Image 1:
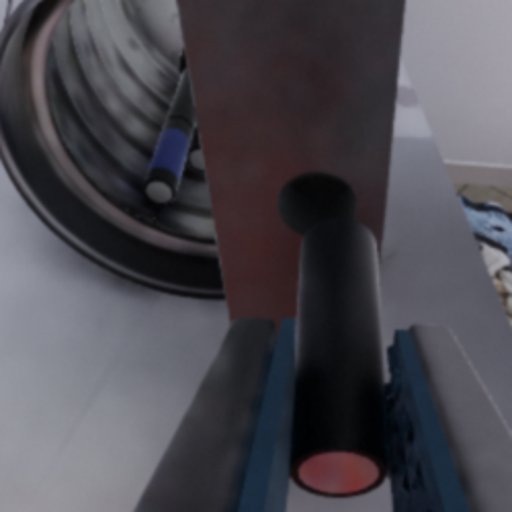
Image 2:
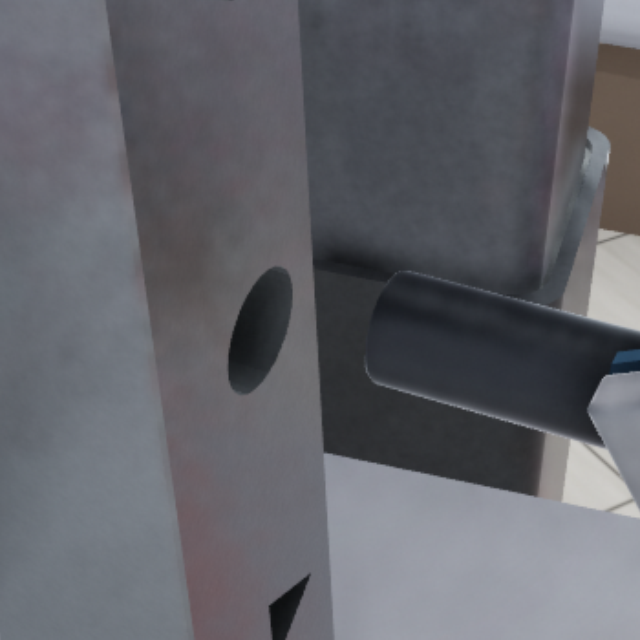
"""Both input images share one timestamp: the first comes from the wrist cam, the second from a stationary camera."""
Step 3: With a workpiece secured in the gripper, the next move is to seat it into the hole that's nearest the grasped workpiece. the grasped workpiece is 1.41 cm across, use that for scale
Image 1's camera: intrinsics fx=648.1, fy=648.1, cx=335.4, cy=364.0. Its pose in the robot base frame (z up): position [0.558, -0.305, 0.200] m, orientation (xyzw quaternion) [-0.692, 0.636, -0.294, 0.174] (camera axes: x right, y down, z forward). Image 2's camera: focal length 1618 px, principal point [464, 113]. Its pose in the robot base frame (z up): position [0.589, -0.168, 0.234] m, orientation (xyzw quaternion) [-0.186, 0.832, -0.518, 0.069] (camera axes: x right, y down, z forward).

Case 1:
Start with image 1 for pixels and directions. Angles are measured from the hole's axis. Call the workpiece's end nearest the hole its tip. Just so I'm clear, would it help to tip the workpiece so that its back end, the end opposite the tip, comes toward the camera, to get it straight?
No

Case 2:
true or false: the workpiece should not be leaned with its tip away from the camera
true

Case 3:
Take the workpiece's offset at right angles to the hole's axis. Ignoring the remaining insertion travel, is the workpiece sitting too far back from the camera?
No.

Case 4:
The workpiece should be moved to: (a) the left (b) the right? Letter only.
a
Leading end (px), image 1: [338, 241]
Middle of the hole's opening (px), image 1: [317, 206]
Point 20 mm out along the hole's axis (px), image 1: [313, 273]
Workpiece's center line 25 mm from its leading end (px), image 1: [338, 339]
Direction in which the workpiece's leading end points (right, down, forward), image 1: [0.00, -0.76, 0.65]
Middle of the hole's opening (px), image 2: [261, 330]
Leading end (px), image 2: [377, 323]
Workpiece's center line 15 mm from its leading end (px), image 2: [492, 354]
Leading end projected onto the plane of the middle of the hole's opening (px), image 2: [277, 292]
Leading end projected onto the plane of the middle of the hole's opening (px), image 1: [339, 197]

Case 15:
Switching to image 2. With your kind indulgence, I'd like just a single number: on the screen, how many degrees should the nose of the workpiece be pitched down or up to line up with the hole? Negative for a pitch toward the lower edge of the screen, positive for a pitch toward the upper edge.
+2°

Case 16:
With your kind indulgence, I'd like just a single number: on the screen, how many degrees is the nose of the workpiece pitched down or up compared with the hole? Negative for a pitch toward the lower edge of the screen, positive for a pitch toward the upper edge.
-2°
